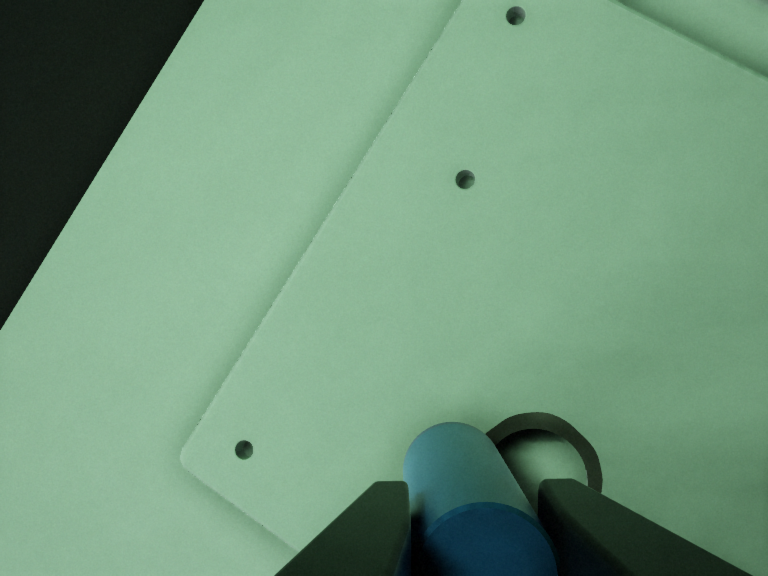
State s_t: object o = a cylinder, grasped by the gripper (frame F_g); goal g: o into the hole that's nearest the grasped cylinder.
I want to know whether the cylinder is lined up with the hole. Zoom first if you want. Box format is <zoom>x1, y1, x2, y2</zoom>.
<zoom>280, 146, 710, 576</zoom>
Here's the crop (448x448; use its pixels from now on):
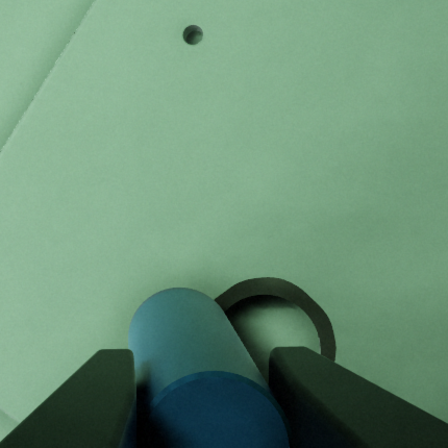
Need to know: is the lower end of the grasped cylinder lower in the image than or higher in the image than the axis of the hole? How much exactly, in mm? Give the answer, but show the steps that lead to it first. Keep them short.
Leading end at [179, 338], hole at [265, 349]
Gap along the axis ≈ 5.7 mm
Pushed straight in, it lands at [183, 334]
Its miss has a component of 13.2 px toward the top of the picture
Scale that way ≈ 6.35 px/mm
Offset = 13.2 / 6.35 = 2.1 mm
Answer: 2.1 mm higher
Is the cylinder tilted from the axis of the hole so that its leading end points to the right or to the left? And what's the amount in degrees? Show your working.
Leading end at [179, 338]
30 mm back along its center line: [196, 393]
If it were straight, that would be at [151, 364]
The difference has a component of 44.3 px to the right
At about 8.13 px/mm, that's 44.3 / 8.13 = 5.4 mm
Its tail end leans asin(5.4 / 30) = 10° that way, so its leading end points to the left
Answer: 10° left
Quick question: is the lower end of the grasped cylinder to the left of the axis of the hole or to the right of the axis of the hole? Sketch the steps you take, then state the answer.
Leading end at [179, 338], hole at [265, 349]
Gap along the axis ≈ 5.7 mm
Pushed straight in, it lands at [183, 334]
Its miss has a component of 81.7 px to the left
Scale that way ≈ 6.28 px/mm
Offset = 81.7 / 6.28 = 13.0 mm
Answer: Left
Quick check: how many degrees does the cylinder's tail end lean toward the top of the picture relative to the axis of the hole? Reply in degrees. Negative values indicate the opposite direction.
-7
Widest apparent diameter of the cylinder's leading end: 103 px
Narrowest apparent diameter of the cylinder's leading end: 102 px
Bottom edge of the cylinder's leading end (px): [179, 389]
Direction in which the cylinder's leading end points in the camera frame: [0.01, -0.01, 1.00]
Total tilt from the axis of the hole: 12°
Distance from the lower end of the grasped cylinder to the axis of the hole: 13.2 mm
